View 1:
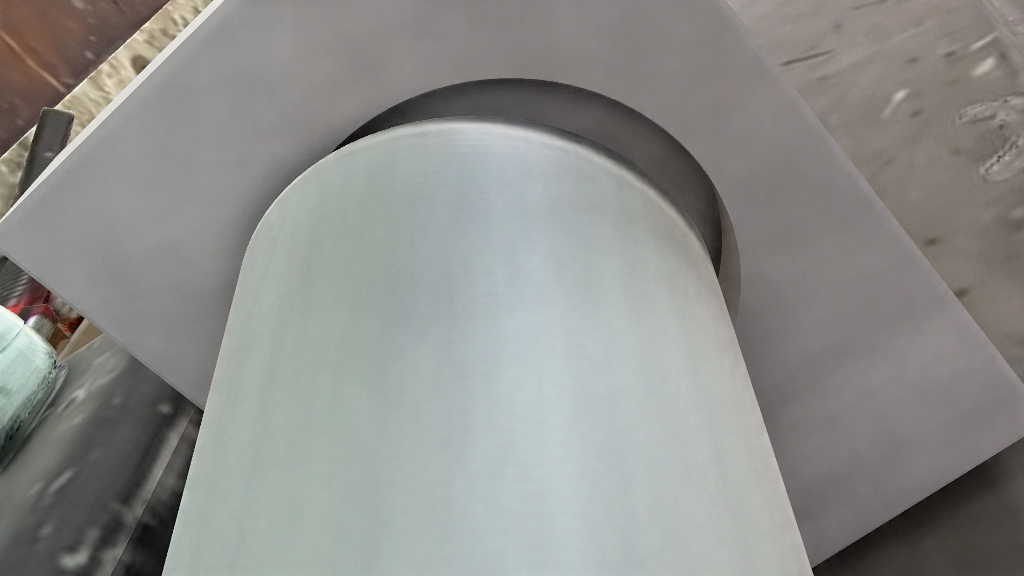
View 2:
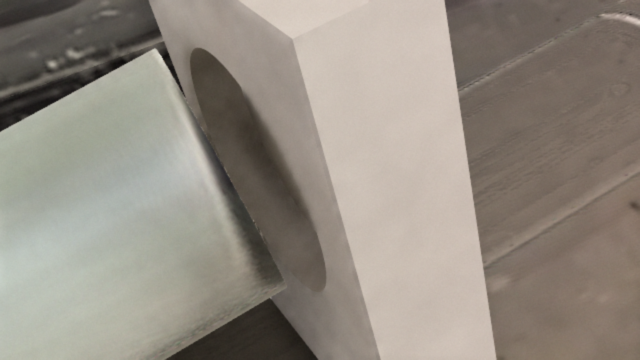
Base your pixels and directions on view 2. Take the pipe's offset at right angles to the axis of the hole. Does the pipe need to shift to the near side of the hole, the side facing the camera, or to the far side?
near
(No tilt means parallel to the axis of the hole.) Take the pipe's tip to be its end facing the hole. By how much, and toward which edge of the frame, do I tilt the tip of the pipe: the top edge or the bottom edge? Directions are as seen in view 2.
2.0° toward the bottom edge
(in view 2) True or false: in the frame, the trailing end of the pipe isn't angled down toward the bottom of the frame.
False
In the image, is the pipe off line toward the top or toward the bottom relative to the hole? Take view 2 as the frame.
Toward the top
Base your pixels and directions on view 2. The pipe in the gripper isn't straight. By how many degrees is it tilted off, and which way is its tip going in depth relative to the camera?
8.5°, tip toward the camera
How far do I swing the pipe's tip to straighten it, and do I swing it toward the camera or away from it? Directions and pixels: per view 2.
8.5°, away from the camera
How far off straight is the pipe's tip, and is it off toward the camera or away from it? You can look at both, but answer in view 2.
8.5°, toward the camera
